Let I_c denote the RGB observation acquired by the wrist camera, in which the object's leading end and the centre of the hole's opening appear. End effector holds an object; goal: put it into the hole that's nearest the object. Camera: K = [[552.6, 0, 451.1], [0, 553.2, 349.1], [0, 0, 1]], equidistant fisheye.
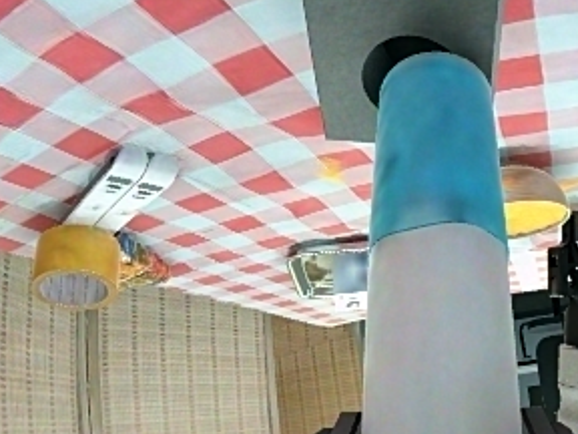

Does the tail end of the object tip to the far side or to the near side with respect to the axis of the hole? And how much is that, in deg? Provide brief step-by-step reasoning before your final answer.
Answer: Leading end at [435, 91]
50 mm back along its center line: [436, 179]
If it were straight, that would be at [410, 171]
The difference has a component of 1.7 px to the far side
At about 2.01 px/mm, that's 1.7 / 2.01 = 0.8 mm
Its tail end leans asin(0.8 / 50) = 1° that way, so its leading end points to the near side
=> Far side, 1 degree

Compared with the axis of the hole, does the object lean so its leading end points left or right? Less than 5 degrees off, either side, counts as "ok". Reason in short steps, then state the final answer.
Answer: Leading end at [435, 91]
50 mm back along its center line: [436, 179]
If it were straight, that would be at [410, 171]
The difference has a component of 27.3 px right
At about 2.85 px/mm, that's 27.3 / 2.85 = 9.6 mm
Its tail end leans asin(9.6 / 50) = 11° that way, so its leading end points left
=> Left
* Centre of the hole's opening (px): [414, 82]
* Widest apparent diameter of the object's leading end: 105 px
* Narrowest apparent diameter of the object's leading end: 79 px
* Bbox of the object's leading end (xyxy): [382, 49, 487, 128]
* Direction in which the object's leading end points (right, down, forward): [-0.03, -0.91, 0.41]
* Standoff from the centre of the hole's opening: 6.1 mm
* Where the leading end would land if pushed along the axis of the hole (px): [437, 83]
